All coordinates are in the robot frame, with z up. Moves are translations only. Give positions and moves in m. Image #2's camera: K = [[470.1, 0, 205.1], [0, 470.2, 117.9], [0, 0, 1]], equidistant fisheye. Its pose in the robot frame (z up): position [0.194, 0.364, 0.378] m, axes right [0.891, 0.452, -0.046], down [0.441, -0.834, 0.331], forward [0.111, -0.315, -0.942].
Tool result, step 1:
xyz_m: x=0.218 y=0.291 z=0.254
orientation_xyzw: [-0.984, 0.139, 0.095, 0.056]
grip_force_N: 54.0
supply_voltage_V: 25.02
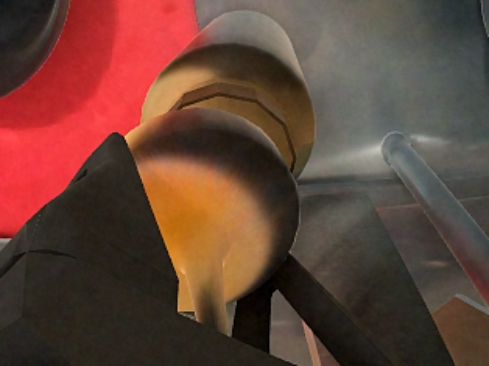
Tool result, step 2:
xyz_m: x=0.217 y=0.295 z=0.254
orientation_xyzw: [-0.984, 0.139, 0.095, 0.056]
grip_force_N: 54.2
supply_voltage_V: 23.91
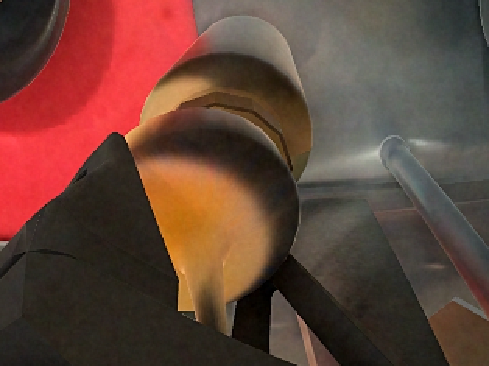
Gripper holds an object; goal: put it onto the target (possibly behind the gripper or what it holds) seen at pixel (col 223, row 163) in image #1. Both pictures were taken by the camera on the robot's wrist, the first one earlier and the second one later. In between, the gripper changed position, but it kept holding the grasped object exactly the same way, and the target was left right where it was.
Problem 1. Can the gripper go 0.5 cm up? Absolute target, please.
x=0.217 y=0.295 z=0.259

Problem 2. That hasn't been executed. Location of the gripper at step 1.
x=0.218 y=0.291 z=0.254

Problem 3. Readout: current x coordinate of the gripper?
0.217 m
